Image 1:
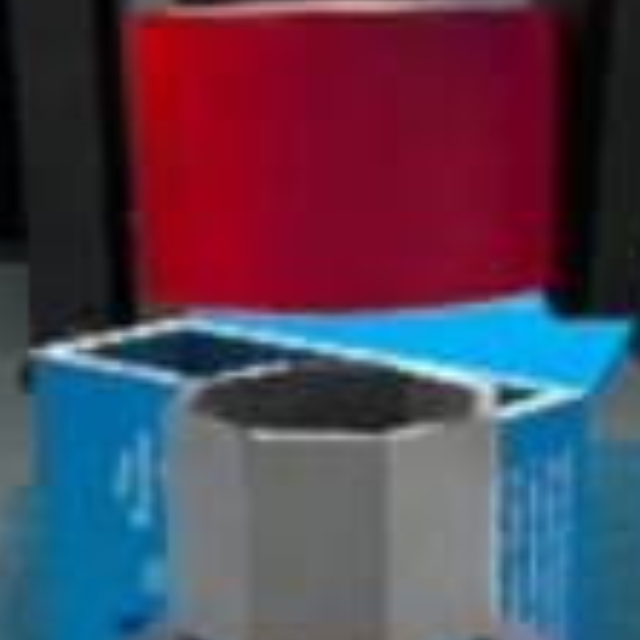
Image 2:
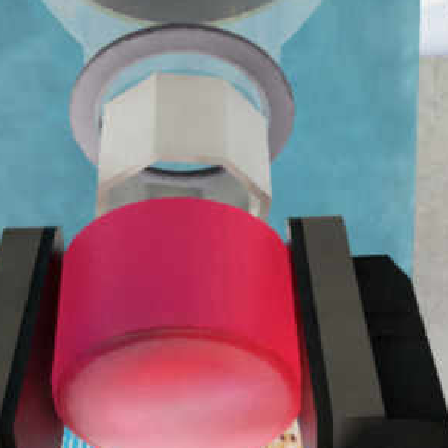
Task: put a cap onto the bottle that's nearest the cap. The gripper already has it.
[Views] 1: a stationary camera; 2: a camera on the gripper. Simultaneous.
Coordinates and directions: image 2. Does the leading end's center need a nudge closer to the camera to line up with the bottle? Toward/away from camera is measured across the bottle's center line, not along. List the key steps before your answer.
Image 2: leading end at [177, 277], bottle at [181, 217]
Image 1: leading end at [340, 278], bottle at [333, 398]
Let g be the gap along the axis, d the offset away from image 2's camera, and s the offset to the right in image 2
s ≈ -0.6 mm
In image 2 it looks 7.7 mm out along the axis: 0.73 g + 0.69 d = 7.7
In image 1 it looks 8.6 mm out along the axis: 0.97 g + 0.23 d = 8.6
Solving: g = 8.3 mm, d = 2.4 mm
Answer: Yes
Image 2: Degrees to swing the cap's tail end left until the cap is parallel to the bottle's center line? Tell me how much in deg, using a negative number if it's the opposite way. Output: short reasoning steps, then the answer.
Leading end at [177, 277]
10 mm back along its center line: [177, 341]
If it were straight, that would be at [176, 340]
The difference has a component of 1.0 px right
At about 8.2 px/mm, that's 1.0 / 8.2 = 0.1 mm
Its tail end leans asin(0.1 / 10) = 1° that way, so its leading end points left
Answer: 1
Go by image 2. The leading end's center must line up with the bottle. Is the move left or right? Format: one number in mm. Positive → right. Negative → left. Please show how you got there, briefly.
Leading end at [177, 277], bottle at [181, 217]
Gap along the axis ≈ 8.2 mm
Pushed straight on, it lands at [177, 229]
Its miss has a component of 4.2 px left
Scale that way ≈ 7.5 px/mm
Offset = 4.2 / 7.5 = 0.6 mm
Answer: 0.6
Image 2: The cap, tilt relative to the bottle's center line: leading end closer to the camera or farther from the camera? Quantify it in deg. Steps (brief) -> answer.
If it were straight, the cap would be seen about 49° from end-on
It's seen about 51° from end-on
Its tail end leans 51 - 49 = 2° farther from the camera, so its leading end points closer to the camera
Answer: Closer, 2°
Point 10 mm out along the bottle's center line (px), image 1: [332, 259]
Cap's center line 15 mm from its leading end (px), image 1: [336, 65]
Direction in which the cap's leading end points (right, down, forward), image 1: [0.02, 0.98, 0.21]
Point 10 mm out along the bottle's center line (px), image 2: [181, 275]
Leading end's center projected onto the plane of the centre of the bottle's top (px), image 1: [341, 390]
